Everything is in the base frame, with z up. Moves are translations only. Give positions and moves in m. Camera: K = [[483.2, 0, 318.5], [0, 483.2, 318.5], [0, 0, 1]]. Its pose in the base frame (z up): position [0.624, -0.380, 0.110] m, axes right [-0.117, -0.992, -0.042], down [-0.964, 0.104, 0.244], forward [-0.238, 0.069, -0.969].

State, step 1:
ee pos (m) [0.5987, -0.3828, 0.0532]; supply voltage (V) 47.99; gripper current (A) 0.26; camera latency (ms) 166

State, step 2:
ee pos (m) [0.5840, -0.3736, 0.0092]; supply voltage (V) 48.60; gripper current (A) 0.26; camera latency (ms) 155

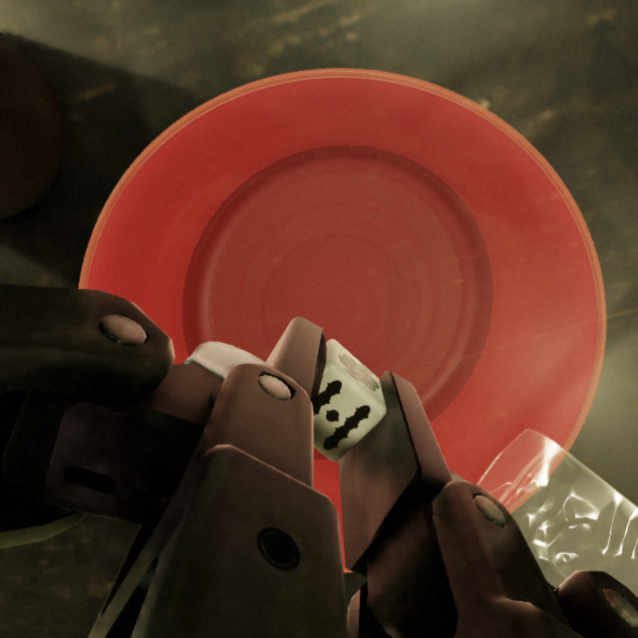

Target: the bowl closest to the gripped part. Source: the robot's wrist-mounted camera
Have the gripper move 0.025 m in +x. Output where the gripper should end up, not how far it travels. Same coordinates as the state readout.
[0.6090, -0.3736, 0.0092]
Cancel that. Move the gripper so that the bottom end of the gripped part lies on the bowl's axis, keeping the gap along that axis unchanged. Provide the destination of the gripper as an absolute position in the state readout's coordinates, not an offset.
[0.5902, -0.3747, 0.0092]
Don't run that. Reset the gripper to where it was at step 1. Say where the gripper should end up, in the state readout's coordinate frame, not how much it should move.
[0.5987, -0.3828, 0.0532]
